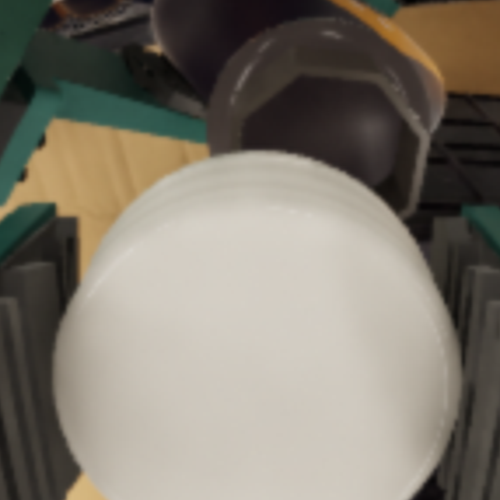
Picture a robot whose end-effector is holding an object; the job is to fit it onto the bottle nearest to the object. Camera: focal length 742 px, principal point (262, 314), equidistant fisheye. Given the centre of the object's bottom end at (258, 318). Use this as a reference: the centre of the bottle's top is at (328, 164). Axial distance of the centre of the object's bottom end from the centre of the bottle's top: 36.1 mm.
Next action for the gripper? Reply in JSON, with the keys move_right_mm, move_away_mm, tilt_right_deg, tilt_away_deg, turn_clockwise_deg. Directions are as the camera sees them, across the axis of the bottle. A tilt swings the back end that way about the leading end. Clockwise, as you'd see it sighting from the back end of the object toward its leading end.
{"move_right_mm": 10.3, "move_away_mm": -4.1, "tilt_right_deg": -1, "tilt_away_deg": 7, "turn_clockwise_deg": 0}
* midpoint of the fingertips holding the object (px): (257, 311)
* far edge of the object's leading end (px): (273, 458)
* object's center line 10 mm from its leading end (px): (257, 361)
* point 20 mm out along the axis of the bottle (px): (340, 217)
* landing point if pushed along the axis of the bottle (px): (262, 194)
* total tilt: 7°
